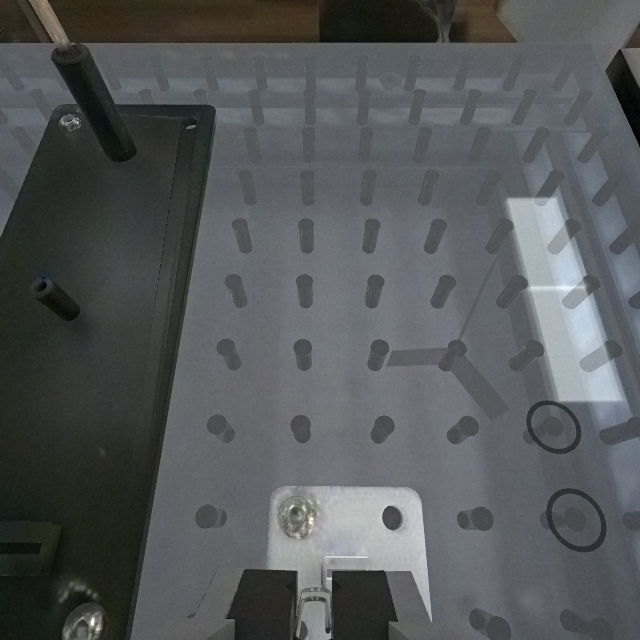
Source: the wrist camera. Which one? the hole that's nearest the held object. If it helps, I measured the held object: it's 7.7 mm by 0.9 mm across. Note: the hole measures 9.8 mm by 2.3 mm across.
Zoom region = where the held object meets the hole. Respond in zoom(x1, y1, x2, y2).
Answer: zoom(240, 470, 410, 640)
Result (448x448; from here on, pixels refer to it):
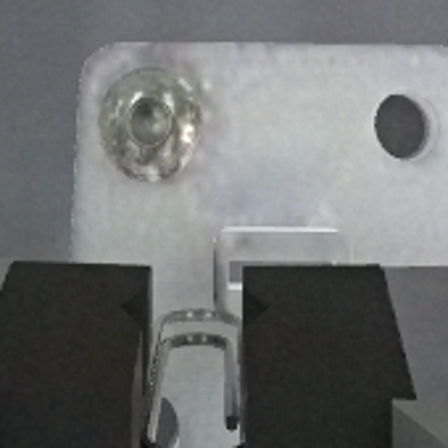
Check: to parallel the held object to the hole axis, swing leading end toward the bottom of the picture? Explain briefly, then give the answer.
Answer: Leading end at (200, 313)
30 mm back along its center line: (189, 435)
If it were straight, that would be at (194, 371)
The difference has a component of 64.5 px toward the bottom of the picture
At about 20.03 px/mm, that's 64.5 / 20.03 = 3.2 mm
Its tail end leans asin(3.2 / 30) = 6° that way, so its leading end points toward the top of the picture
=> yes
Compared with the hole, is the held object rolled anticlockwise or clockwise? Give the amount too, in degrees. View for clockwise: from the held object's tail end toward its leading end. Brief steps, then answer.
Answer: Across its leading end, its midline runs from (166, 313) to (234, 314)
Matched to the hole, that would run from (166, 313) to (234, 314)
So it's rolled about 0°
=> 0°
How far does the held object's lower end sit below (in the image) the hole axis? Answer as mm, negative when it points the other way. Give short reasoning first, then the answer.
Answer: Leading end at (200, 313), hole at (283, 275)
Gap along the axis ≈ 4.0 mm
Pushed straight in, it lands at (201, 308)
Its miss has a component of 32.8 px toward the bottom of the picture
Scale that way ≈ 13.19 px/mm
Offset = 32.8 / 13.19 = 2.5 mm
=> 2.5
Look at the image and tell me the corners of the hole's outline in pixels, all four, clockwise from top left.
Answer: (228, 260), (337, 261), (338, 291), (228, 290)
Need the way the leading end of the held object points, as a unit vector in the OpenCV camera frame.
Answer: [0.01, 0.35, 0.94]
